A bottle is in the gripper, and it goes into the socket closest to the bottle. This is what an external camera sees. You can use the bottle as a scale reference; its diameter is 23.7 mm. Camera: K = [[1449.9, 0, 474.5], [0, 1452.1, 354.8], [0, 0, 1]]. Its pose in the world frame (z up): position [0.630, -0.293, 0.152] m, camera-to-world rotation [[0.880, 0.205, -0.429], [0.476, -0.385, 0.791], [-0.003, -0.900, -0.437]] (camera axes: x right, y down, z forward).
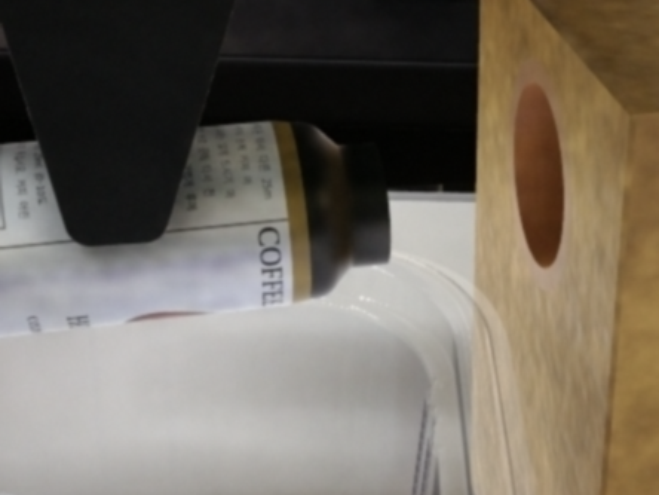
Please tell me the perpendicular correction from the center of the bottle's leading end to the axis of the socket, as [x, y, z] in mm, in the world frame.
[-9.2, 10.3, -2.9]

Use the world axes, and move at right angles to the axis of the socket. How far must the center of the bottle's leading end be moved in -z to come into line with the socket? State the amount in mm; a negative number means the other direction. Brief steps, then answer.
Move down in the image ≈ -2.0 mm, along [0.23, -0.25, -0.94]
Move away from the camera ≈ 14.0 mm, along [-0.63, 0.70, -0.34]
z: -2.0 × -0.94 + 14.0 × -0.34 = -2.9 mm
Answer: 2.9

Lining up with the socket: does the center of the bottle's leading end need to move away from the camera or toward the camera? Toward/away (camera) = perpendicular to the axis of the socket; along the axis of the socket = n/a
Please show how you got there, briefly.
Leading end at (379, 203), socket at (537, 175)
Gap along the axis ≈ 25.4 mm
Pushed straight in, it lands at (565, 188)
Its miss has a component of 27.2 px toward the camera
Scale that way ≈ 1.94 px/mm
Offset = 27.2 / 1.94 = 14.0 mm
Answer: away

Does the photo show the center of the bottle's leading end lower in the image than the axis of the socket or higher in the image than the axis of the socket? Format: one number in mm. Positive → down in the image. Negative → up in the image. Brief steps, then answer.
Leading end at (379, 203), socket at (537, 175)
Gap along the axis ≈ 25.4 mm
Pushed straight in, it lands at (565, 188)
Its miss has a component of 14.4 px down in the image
Scale that way ≈ 7.24 px/mm
Offset = 14.4 / 7.24 = 2.0 mm
Answer: 2.0

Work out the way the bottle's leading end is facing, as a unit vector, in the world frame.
[0.75, 0.66, 0.02]

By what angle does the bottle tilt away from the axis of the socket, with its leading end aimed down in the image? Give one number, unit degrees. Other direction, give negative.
-1
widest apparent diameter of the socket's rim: 187 px
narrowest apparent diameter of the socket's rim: 48 px
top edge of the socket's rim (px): (530, 82)
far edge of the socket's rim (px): (514, 178)
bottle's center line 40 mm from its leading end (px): (65, 234)
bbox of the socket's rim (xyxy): [513, 82, 563, 268]
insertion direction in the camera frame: [0.97, -0.10, 0.21]
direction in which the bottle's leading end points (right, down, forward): [0.97, -0.12, 0.19]
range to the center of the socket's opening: 21.0 cm
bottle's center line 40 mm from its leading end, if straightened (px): (65, 230)
